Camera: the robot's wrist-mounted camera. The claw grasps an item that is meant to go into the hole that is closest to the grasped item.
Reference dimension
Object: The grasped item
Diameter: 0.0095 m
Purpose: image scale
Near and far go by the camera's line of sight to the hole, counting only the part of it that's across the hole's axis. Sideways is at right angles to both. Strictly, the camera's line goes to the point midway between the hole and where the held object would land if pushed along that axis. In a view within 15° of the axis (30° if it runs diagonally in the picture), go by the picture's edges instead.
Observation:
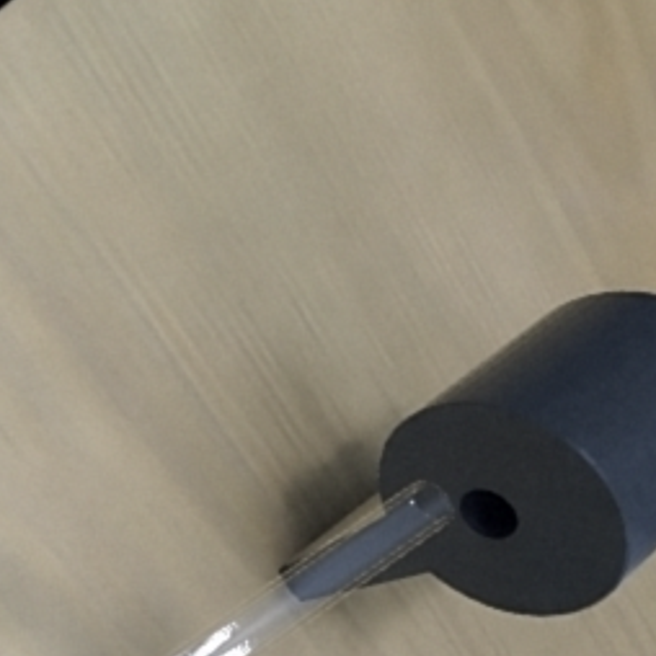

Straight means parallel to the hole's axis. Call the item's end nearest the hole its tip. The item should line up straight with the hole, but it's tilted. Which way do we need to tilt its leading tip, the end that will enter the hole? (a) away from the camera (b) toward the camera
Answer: a
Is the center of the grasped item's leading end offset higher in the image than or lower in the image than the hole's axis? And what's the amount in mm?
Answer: higher, 8.1 mm
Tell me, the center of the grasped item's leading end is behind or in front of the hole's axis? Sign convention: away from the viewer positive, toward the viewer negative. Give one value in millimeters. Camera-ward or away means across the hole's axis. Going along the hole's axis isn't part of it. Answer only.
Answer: 1.9
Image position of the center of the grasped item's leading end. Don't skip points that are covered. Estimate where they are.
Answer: (431, 502)
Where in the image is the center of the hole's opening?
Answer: (488, 514)
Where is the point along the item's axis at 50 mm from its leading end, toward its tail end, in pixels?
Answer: (228, 645)
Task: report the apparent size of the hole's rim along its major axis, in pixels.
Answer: 63 px
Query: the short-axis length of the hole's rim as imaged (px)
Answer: 44 px
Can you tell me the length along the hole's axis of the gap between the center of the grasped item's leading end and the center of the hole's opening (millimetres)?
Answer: 5.0 mm
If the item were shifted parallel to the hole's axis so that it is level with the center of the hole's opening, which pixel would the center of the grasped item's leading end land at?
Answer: (448, 488)
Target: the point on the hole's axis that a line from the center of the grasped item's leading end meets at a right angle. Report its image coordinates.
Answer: (471, 528)
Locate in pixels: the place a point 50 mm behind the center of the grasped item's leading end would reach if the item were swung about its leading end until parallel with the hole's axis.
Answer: (249, 649)
